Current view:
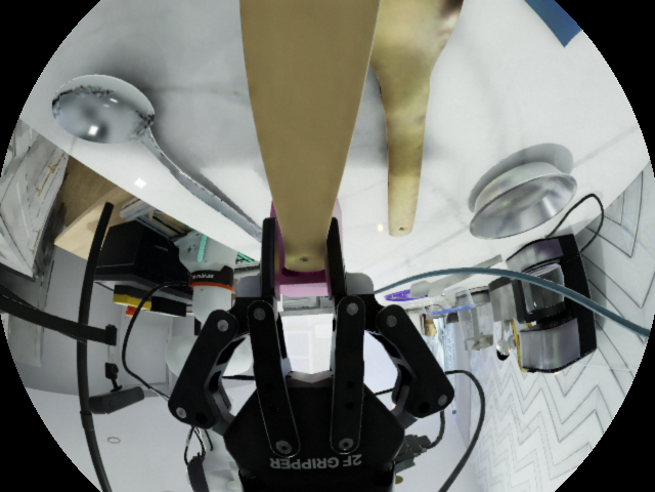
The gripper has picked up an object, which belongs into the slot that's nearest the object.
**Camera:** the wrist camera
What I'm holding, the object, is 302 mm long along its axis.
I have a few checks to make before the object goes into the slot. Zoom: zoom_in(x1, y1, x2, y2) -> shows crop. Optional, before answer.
zoom_in(170, 130, 360, 320)
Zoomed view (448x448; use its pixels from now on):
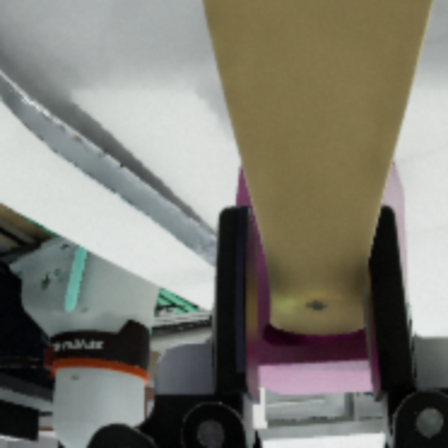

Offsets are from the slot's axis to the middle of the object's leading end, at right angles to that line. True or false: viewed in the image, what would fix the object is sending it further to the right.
False

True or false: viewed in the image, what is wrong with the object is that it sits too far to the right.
True

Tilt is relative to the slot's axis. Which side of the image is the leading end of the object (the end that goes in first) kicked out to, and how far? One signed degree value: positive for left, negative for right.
18°

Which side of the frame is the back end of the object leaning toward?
Right

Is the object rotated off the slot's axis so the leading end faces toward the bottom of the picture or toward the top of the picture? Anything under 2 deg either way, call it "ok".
ok
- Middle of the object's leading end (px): (318, 324)
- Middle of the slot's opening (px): (308, 329)
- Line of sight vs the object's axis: 17 deg
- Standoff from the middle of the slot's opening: 3.1 mm
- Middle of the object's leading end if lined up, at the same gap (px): (304, 326)
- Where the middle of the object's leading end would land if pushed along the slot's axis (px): (322, 327)
